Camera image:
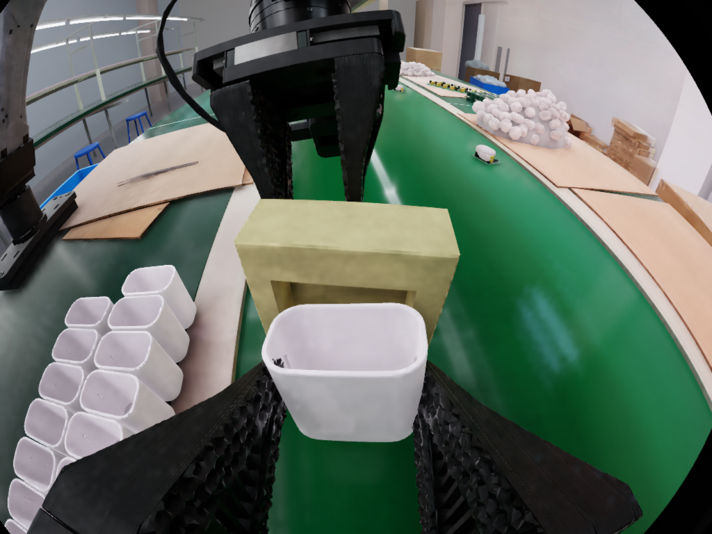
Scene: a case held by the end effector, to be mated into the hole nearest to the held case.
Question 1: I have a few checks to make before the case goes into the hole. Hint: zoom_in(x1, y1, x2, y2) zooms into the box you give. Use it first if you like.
zoom_in(220, 220, 510, 510)
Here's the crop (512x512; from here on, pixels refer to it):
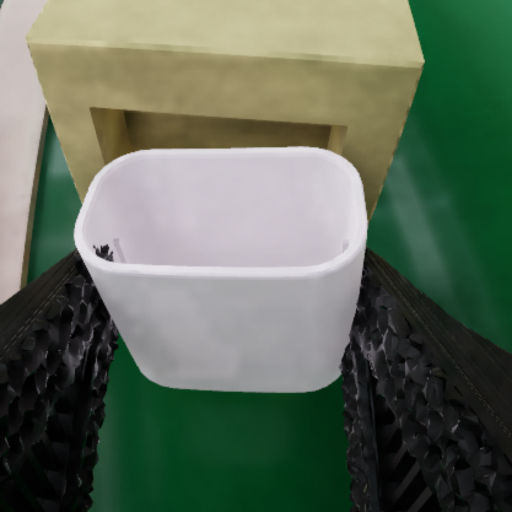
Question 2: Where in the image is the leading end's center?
(237, 227)
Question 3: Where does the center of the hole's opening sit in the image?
(217, 189)
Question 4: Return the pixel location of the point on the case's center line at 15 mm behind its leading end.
(231, 289)
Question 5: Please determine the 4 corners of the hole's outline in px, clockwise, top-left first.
(88, 106), (348, 125), (317, 249), (125, 232)
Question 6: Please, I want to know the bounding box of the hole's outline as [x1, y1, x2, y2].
[88, 106, 348, 249]
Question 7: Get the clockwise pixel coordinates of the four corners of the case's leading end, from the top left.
(126, 148), (331, 144), (325, 285), (168, 284)
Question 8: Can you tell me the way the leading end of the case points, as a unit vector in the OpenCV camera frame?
[0.07, -0.56, 0.83]
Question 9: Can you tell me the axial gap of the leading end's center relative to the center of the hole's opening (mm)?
8 mm
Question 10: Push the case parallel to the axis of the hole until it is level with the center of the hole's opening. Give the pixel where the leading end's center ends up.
(241, 194)
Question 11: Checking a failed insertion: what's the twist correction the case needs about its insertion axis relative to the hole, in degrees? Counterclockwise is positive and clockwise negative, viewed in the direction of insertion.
-6°
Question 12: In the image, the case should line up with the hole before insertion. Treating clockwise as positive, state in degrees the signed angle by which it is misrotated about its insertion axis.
-6°
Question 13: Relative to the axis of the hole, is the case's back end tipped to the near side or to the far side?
Near side
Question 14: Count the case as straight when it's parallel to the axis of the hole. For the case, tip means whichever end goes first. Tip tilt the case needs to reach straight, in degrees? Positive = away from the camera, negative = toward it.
-9°
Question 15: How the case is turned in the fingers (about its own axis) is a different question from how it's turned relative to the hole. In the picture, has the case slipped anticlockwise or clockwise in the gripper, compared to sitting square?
anticlockwise
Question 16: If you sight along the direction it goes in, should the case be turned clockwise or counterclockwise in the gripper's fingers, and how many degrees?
Clockwise, 7 degrees
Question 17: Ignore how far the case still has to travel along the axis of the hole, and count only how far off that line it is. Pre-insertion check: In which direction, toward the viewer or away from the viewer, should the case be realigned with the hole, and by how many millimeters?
Toward the viewer, 1 mm
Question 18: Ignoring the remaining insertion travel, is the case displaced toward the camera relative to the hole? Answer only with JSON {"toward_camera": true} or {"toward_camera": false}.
{"toward_camera": false}
